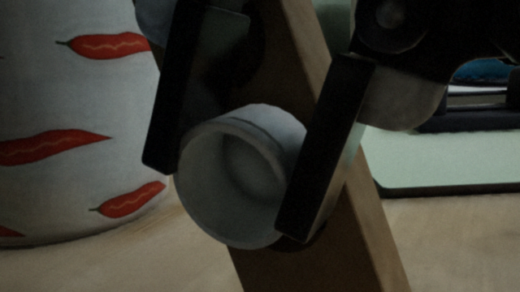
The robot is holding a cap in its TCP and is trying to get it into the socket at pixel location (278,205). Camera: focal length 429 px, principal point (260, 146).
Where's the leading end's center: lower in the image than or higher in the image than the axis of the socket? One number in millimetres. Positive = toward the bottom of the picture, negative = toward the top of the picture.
-19.8
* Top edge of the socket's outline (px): (278, 156)
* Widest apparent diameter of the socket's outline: 103 px
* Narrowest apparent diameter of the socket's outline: 87 px
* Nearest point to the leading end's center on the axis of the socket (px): (257, 225)
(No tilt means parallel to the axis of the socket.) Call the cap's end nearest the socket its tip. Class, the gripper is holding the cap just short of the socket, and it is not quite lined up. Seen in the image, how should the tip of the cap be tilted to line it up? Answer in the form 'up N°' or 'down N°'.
down 7°
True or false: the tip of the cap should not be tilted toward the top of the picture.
True
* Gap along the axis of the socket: 14.5 mm
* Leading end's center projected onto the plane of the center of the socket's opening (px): (289, 142)
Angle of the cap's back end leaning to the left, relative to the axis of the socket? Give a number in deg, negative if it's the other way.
4
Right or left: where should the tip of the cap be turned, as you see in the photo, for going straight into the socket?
left
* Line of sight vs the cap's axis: 36°
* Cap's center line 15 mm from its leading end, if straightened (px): (242, 173)
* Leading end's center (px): (269, 155)
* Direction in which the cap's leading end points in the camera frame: [0.47, -0.35, 0.81]
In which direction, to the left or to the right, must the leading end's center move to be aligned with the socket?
Left
